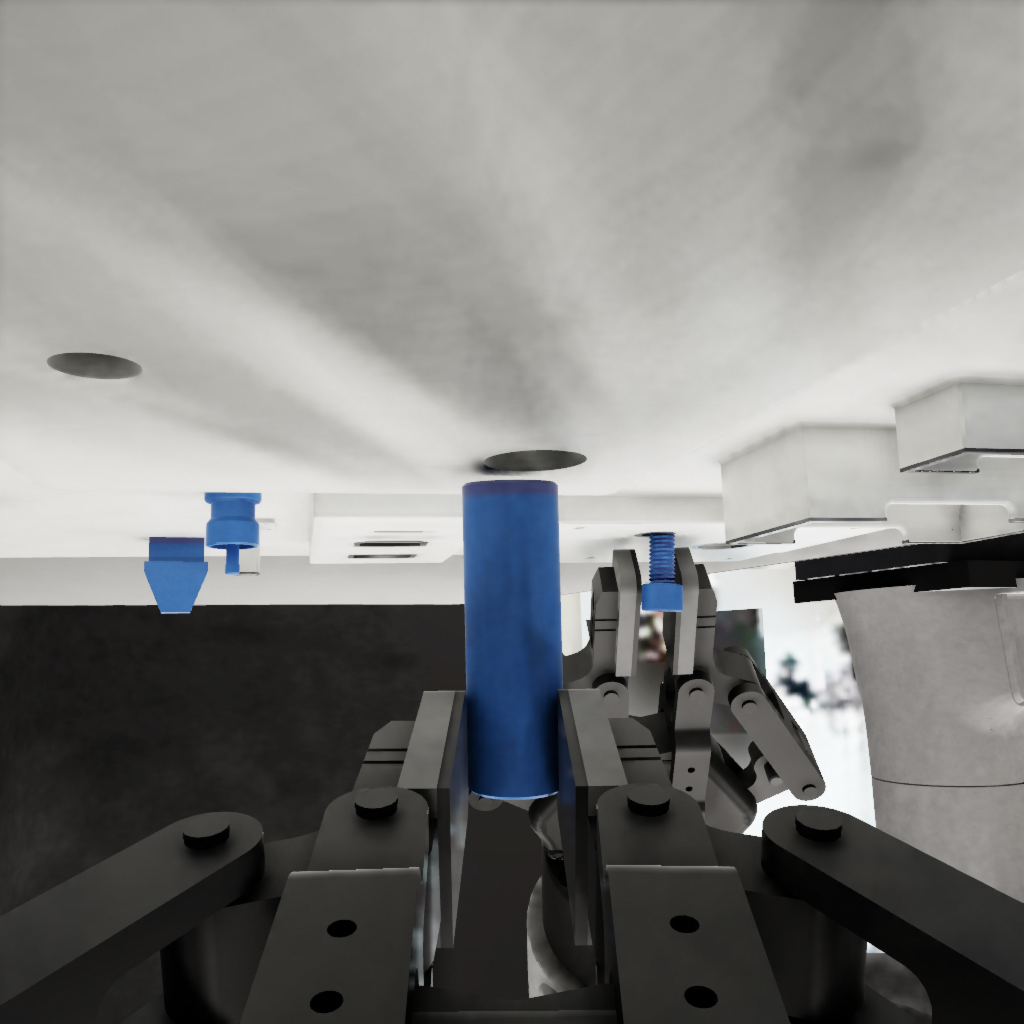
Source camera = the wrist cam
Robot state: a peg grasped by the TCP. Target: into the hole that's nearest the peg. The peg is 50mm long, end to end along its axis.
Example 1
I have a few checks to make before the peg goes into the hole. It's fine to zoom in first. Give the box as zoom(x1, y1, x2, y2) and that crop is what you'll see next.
zoom(280, 440, 760, 920)
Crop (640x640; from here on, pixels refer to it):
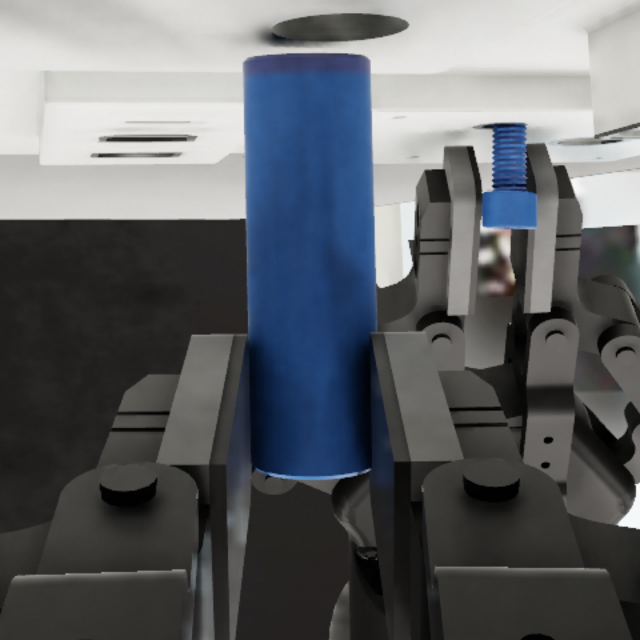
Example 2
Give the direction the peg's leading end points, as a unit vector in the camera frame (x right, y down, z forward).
[-0.02, -1.00, 0.05]
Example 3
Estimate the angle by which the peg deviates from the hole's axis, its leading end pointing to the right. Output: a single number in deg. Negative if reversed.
+1
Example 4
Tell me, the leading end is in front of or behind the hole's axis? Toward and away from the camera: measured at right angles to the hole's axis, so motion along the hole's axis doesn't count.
behind
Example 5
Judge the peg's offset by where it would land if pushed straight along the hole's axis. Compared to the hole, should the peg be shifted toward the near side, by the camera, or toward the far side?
Toward the near side, 3.1 mm.
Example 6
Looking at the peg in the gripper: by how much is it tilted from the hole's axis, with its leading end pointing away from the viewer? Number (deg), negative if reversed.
-6
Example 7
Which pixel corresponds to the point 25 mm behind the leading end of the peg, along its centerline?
[310, 258]
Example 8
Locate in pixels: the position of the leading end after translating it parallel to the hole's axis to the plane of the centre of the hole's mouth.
[305, 35]
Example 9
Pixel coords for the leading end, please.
[306, 57]
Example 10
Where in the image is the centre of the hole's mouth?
[340, 28]
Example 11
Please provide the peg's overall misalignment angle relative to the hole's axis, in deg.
6
